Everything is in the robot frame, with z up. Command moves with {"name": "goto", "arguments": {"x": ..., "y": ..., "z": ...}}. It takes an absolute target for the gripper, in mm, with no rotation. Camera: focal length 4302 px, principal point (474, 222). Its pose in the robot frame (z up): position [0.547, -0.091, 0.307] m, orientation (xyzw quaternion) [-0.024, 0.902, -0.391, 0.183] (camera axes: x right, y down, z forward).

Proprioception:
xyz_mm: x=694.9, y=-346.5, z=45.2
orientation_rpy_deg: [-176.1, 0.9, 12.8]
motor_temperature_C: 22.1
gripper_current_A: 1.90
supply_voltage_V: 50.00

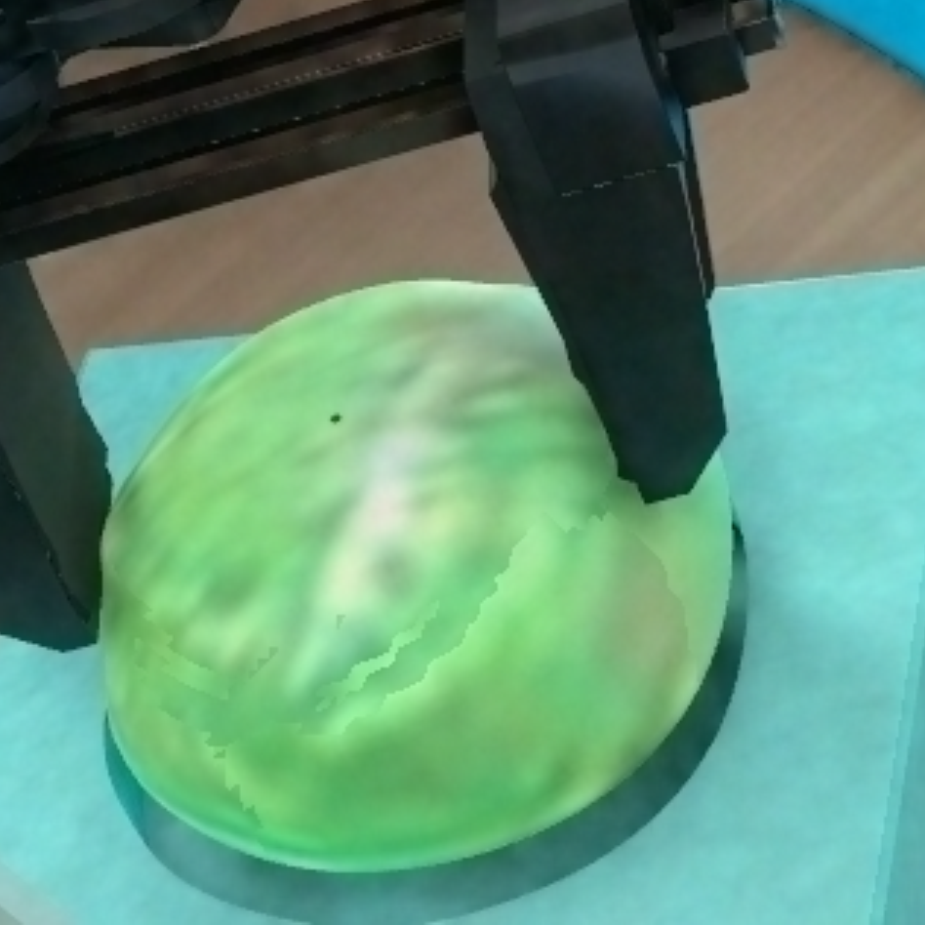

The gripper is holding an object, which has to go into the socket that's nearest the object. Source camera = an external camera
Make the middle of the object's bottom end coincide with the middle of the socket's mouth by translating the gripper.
{"name": "goto", "arguments": {"x": 697.8, "y": -348.6, "z": 38.0}}
